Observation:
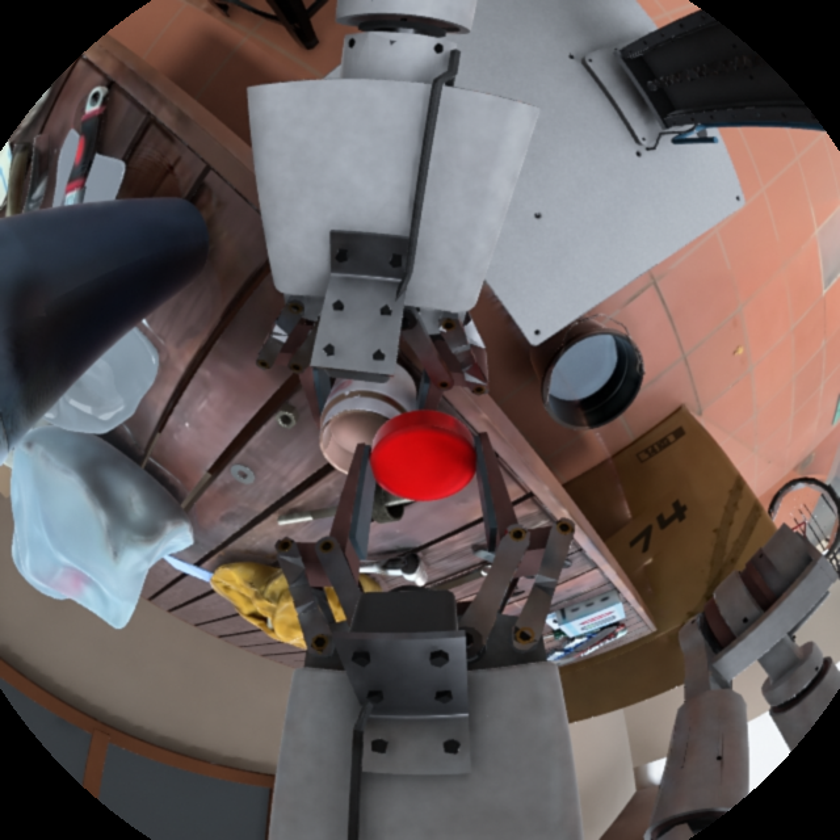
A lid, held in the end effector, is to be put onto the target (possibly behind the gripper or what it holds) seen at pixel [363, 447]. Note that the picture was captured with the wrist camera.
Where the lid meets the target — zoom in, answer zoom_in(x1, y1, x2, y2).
zoom_in(230, 220, 610, 600)
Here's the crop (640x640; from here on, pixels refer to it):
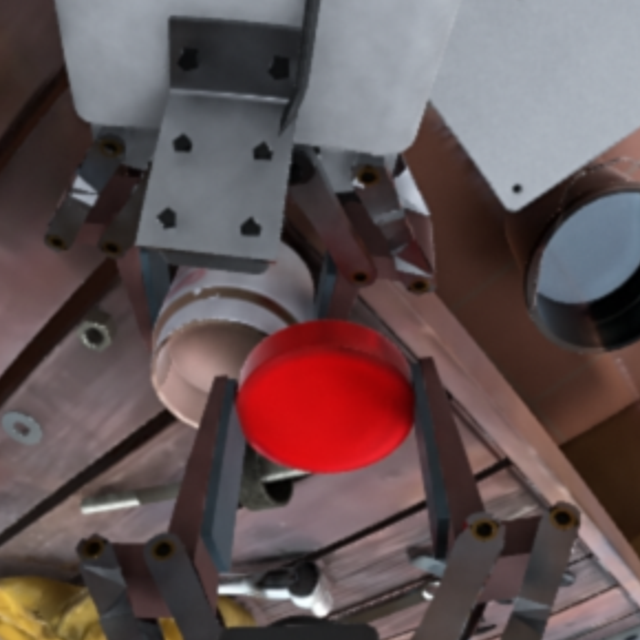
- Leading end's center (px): (326, 389)
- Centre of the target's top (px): (224, 382)
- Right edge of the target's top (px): (301, 390)
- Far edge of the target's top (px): (223, 435)
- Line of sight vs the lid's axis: 42.6°
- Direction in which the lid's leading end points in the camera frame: [0.00, -0.61, 0.79]
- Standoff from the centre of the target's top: 3.2 mm
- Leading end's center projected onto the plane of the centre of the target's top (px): (326, 383)
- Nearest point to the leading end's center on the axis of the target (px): (223, 388)
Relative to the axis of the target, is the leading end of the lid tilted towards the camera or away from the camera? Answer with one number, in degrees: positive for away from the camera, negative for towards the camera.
-1.1
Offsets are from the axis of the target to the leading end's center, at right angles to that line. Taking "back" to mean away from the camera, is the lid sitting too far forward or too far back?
too far forward
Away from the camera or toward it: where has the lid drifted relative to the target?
Toward it
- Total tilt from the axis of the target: 1.2°
